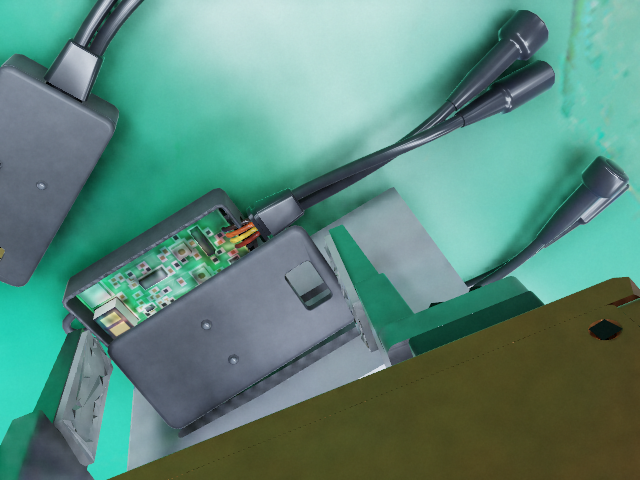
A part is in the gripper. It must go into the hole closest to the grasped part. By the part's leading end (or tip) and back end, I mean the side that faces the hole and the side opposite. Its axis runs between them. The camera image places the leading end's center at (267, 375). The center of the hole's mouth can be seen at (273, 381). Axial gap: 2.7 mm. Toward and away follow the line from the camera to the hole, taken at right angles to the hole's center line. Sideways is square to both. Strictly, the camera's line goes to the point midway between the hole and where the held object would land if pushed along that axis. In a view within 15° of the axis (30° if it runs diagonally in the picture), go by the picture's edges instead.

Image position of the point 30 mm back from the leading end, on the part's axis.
(209, 299)
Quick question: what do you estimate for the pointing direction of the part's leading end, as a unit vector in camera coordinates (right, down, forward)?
[0.53, 0.79, 0.30]
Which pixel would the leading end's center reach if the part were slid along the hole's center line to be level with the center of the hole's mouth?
(272, 380)
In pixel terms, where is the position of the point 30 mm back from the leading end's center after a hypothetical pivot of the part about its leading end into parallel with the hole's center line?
(210, 310)
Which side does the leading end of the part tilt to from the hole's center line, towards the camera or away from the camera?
towards
